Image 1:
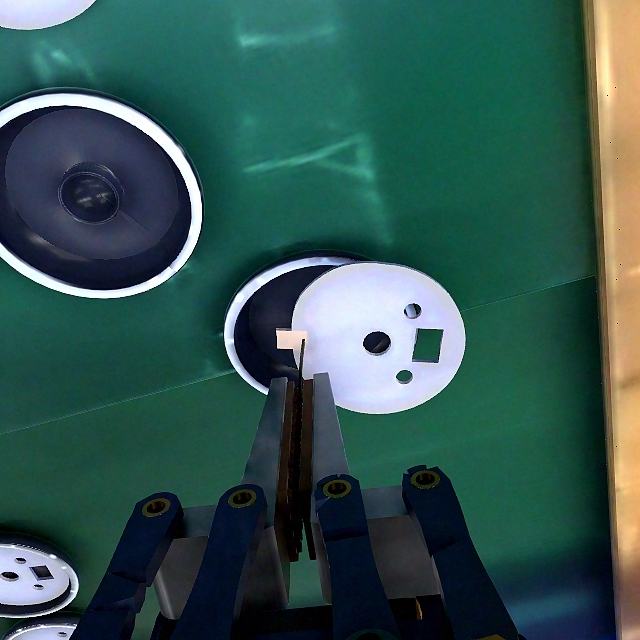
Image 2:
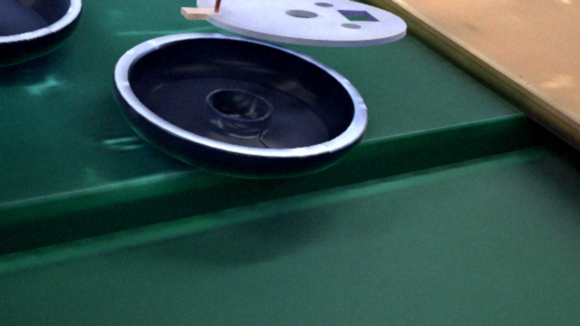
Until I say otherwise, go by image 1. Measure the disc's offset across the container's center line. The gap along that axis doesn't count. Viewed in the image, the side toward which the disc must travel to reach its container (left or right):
Left
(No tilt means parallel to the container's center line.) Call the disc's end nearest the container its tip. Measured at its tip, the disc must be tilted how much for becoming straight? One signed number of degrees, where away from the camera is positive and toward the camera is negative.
-11°
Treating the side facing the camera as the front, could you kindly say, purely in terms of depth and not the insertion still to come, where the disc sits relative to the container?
In front of it
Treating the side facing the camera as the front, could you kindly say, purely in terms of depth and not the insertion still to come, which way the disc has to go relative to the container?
Toward the back
